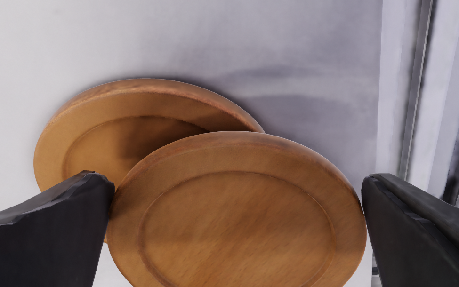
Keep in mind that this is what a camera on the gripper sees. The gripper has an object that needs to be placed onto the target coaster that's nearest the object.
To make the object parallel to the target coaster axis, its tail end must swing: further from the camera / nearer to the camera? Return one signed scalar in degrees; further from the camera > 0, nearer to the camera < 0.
+7

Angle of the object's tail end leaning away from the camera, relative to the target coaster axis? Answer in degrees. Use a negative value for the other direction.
-7

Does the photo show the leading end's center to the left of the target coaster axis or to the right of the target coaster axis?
Right

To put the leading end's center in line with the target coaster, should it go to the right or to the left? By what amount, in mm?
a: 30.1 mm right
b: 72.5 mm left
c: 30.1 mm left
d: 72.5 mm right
c

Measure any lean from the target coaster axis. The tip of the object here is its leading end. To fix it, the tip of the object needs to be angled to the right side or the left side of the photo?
It needs to be angled to the left side.

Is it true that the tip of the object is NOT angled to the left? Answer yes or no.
yes

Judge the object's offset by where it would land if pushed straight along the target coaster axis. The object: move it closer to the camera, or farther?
Closer

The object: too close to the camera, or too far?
Too far
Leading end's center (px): (236, 232)
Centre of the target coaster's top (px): (158, 187)
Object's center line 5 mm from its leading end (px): (236, 242)
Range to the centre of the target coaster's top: 17.6 cm
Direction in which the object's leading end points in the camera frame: [0.01, -0.58, 0.82]

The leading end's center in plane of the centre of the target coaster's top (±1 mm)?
No
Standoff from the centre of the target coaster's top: 15.8 mm
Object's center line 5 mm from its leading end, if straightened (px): (236, 244)
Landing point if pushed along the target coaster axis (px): (236, 198)
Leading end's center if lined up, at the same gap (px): (153, 221)
